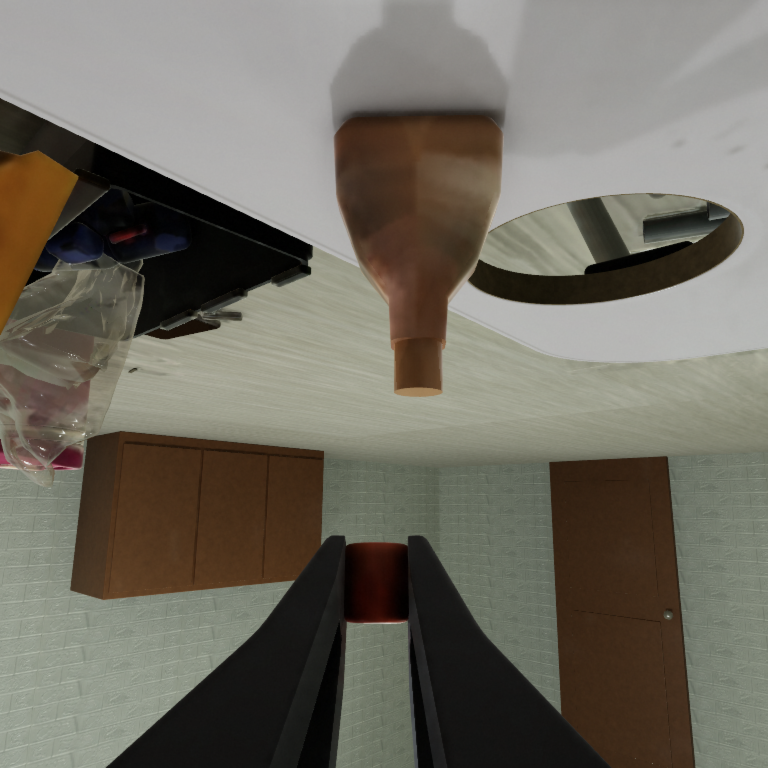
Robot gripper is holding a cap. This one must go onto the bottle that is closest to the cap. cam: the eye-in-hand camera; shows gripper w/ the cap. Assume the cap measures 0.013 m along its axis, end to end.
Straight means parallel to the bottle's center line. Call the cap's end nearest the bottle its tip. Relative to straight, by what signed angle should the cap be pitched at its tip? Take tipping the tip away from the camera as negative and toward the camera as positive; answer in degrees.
+9°
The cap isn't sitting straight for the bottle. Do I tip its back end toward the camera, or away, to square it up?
Away
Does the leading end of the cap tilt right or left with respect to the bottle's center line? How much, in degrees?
left, 1°
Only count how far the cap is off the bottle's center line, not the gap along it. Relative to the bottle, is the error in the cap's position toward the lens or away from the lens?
Away from the lens
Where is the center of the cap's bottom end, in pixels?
[376, 544]
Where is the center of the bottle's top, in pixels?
[418, 392]
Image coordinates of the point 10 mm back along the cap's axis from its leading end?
[376, 602]
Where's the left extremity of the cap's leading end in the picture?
[343, 544]
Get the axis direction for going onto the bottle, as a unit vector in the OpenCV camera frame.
[0.01, -0.98, 0.21]
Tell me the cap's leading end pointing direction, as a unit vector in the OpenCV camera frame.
[0.00, -0.94, 0.35]
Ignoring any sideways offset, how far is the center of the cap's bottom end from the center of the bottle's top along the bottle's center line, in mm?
28 mm
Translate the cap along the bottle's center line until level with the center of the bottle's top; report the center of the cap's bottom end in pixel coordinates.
[378, 394]
